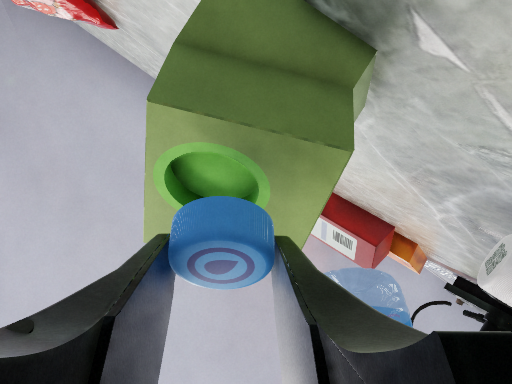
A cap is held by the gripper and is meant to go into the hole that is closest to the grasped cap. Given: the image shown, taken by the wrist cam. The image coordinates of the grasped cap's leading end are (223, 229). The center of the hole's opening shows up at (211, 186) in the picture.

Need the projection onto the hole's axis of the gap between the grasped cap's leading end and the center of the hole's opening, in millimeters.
18.7 mm
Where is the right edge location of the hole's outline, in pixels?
(257, 198)
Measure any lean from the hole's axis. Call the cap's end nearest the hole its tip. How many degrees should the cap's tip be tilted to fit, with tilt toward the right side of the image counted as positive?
7.5°
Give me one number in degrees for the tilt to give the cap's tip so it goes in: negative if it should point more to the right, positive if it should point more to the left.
-7.5°
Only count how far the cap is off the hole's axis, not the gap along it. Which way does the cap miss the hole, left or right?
right
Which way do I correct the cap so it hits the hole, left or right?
left
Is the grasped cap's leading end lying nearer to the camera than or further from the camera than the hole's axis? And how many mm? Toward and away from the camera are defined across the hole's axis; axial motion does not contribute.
Nearer, 2.7 mm
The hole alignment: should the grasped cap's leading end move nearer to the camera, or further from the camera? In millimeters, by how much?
Further, 2.7 mm
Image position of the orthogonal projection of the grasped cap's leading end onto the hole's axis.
(200, 228)
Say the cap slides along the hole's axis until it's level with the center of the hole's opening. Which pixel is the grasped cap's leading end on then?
(232, 186)
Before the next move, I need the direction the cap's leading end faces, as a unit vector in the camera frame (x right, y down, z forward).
[0.00, -0.75, 0.66]
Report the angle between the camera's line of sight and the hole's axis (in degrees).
49.4°
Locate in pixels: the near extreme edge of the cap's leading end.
(231, 196)
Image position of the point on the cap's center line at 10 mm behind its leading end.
(221, 255)
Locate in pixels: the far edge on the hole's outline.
(205, 215)
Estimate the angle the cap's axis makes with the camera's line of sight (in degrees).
53.7°
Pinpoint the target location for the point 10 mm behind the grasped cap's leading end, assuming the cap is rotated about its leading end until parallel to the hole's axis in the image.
(217, 254)
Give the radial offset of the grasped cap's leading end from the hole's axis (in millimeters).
7.7 mm
